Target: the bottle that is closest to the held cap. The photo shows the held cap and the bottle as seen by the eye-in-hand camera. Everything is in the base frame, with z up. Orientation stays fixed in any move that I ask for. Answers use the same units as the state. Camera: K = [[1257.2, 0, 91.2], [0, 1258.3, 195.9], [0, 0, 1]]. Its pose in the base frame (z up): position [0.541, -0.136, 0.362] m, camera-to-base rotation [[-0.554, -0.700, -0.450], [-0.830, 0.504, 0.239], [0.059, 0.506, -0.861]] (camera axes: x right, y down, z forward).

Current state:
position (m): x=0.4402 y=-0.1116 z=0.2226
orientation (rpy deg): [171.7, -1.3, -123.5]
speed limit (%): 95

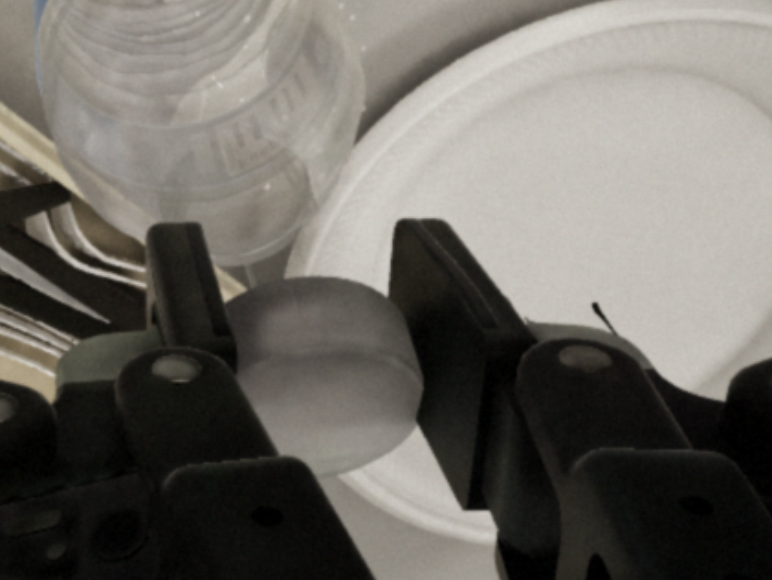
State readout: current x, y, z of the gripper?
x=0.4402 y=-0.1116 z=0.2226

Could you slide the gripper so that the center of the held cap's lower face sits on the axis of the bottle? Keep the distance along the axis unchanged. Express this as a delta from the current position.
x=-0.0010 y=0.0024 z=0.0000
